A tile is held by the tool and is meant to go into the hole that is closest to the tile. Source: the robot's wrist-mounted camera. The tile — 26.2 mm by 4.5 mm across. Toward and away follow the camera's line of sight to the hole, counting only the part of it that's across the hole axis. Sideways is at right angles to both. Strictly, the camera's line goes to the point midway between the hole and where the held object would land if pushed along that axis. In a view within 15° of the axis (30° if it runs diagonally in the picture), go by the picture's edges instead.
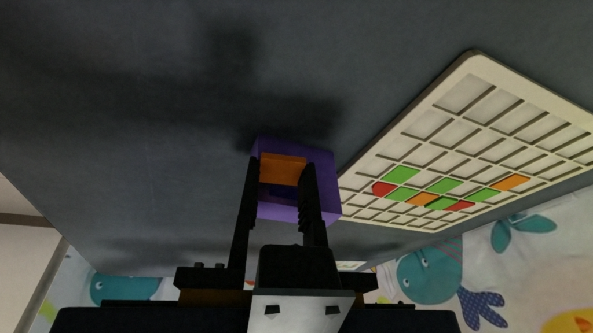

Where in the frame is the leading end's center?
[277, 181]
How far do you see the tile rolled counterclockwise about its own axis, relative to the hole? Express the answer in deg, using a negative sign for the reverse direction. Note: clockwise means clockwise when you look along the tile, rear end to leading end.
-2
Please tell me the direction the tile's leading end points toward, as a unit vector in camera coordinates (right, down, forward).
[-0.20, 0.56, 0.80]
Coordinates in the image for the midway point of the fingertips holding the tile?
[281, 168]
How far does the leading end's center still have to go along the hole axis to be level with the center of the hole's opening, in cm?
0.85 cm
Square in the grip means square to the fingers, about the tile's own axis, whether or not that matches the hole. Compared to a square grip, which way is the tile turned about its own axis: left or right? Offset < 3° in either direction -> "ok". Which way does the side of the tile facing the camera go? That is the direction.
ok
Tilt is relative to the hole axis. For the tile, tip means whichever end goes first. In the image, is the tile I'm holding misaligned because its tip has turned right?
Yes
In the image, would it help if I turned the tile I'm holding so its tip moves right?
No
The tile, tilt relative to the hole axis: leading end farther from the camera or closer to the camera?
Farther
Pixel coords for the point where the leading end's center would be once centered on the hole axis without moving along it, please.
[295, 187]
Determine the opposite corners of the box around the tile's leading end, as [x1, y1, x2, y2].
[257, 176, 297, 186]
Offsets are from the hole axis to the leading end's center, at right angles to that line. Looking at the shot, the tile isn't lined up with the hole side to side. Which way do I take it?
Right
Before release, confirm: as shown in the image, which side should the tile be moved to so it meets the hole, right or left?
Right
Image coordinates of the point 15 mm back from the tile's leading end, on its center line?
[281, 168]
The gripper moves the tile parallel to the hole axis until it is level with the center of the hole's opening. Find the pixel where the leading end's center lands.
[273, 187]
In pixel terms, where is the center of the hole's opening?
[290, 193]
